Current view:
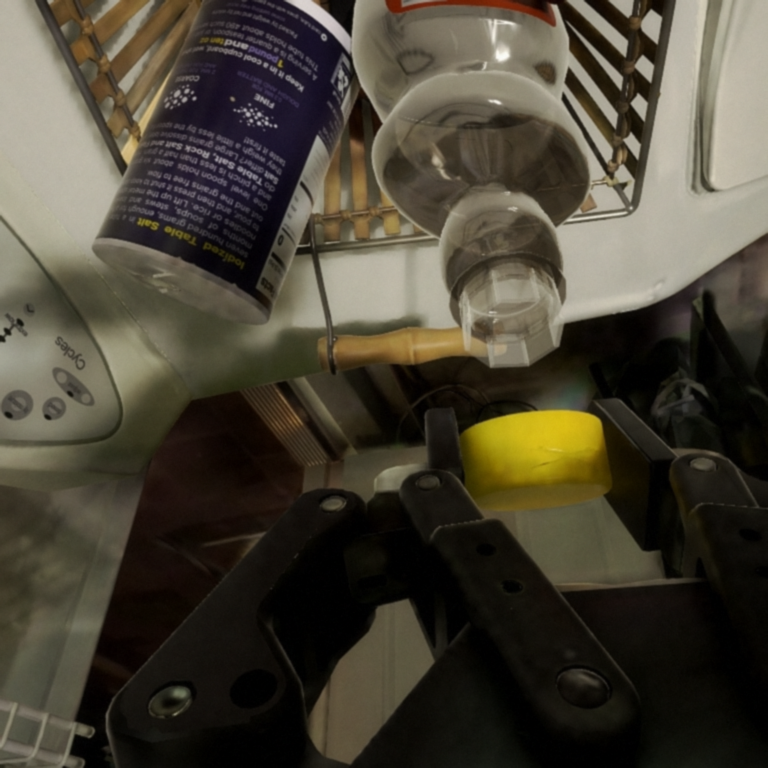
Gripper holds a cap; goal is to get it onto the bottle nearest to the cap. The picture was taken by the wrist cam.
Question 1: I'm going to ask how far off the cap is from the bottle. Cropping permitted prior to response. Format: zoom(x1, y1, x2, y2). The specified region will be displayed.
zoom(380, 240, 750, 610)
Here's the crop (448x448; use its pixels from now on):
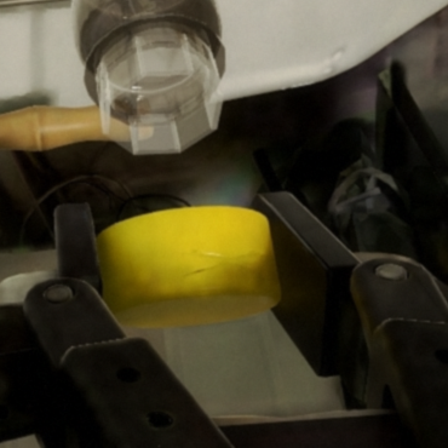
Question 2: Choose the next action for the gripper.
Swing the cap's back end 20° towards the camera, pivoting on its leading end. Move the cap 2.4 mm away from the camera. Then push it straight on.
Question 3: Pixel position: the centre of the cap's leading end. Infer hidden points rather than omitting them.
(179, 232)
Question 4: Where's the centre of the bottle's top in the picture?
(162, 115)
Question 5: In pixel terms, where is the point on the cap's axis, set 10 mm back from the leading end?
(186, 281)
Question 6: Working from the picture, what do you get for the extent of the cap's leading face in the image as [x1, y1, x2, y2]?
[94, 205, 267, 255]
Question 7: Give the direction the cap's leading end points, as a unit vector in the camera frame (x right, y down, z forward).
[-0.06, -0.93, 0.36]
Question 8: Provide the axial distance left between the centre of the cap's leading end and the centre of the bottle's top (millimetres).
35.7
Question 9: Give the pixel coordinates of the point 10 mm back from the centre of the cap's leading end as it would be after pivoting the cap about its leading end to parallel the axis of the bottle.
(186, 274)
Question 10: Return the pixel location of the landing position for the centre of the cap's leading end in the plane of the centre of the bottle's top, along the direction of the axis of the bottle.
(158, 108)
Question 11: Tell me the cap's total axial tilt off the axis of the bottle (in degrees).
20
